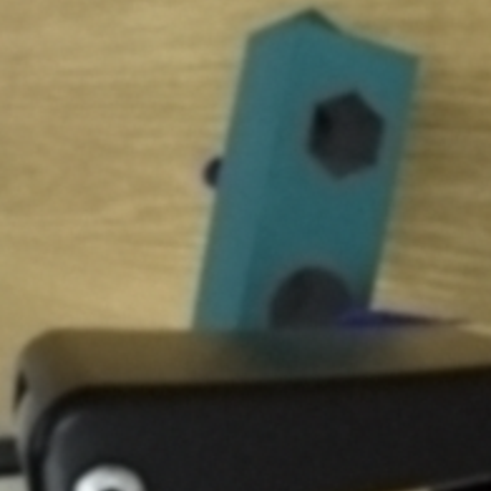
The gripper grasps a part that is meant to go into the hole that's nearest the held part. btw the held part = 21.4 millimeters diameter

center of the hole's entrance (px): (311, 310)
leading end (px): (351, 336)
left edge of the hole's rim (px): (268, 315)
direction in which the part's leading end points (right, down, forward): [-0.54, 0.04, 0.84]
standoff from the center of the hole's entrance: 2 mm
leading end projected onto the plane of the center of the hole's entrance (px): (349, 334)
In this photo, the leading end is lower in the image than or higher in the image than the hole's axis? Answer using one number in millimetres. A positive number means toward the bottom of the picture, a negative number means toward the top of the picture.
9
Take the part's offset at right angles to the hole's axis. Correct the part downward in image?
No
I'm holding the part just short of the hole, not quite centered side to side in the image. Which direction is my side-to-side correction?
Leftward.
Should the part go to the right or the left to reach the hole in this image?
The left
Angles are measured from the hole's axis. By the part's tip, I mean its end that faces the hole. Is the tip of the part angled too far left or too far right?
Too far left
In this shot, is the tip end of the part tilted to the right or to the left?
It's tilted to the left.
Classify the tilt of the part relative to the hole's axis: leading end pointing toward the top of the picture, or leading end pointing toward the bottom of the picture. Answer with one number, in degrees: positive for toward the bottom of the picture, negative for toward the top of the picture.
6
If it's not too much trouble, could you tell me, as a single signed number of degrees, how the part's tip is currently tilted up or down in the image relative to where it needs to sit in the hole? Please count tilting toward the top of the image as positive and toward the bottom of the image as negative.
-6°
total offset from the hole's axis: 15 mm
